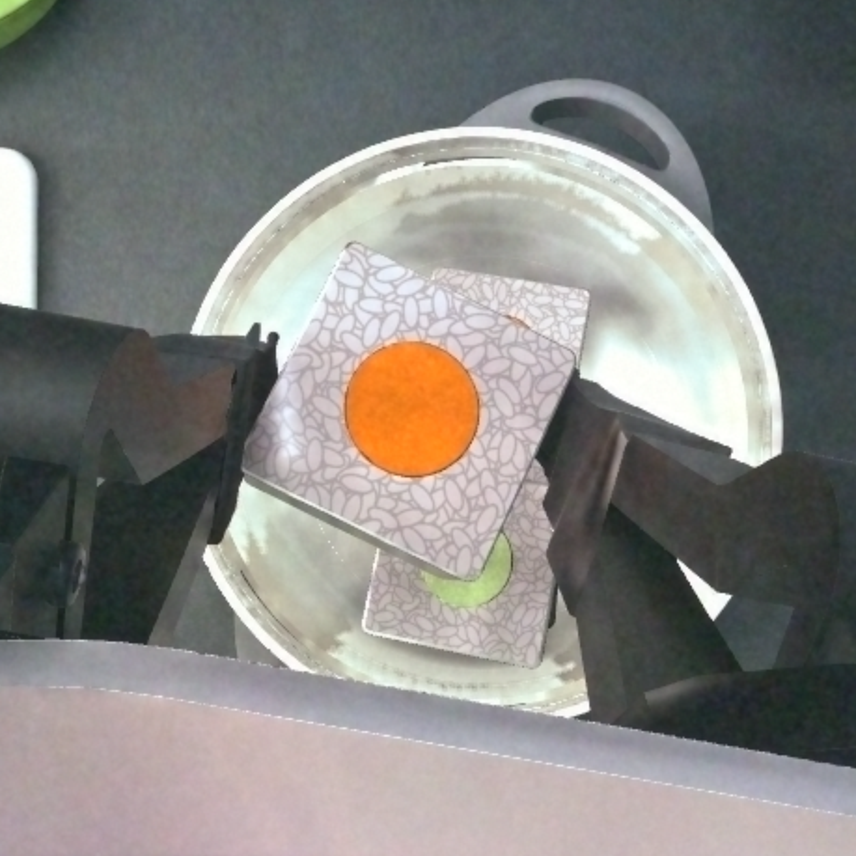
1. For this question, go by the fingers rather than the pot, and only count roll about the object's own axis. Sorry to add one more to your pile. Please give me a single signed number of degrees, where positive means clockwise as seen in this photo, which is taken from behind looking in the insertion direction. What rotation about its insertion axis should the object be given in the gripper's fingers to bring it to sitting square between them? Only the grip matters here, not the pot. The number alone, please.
-15.4
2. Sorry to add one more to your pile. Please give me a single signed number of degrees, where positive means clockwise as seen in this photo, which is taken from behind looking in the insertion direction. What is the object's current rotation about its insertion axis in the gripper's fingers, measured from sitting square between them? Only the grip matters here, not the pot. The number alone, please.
15.4
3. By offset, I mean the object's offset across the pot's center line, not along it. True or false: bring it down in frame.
False
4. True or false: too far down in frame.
True
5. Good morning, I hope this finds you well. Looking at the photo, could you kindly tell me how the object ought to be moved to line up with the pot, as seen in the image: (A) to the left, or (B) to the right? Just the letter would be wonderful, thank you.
B
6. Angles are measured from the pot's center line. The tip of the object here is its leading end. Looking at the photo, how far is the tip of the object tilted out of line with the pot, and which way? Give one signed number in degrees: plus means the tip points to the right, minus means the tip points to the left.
-13.0°
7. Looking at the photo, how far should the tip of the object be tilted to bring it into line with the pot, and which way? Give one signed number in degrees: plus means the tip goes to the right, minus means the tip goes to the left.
13.0°
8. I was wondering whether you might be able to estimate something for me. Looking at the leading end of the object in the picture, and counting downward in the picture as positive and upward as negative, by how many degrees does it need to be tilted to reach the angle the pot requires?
-1.8°
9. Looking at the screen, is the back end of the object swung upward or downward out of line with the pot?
upward
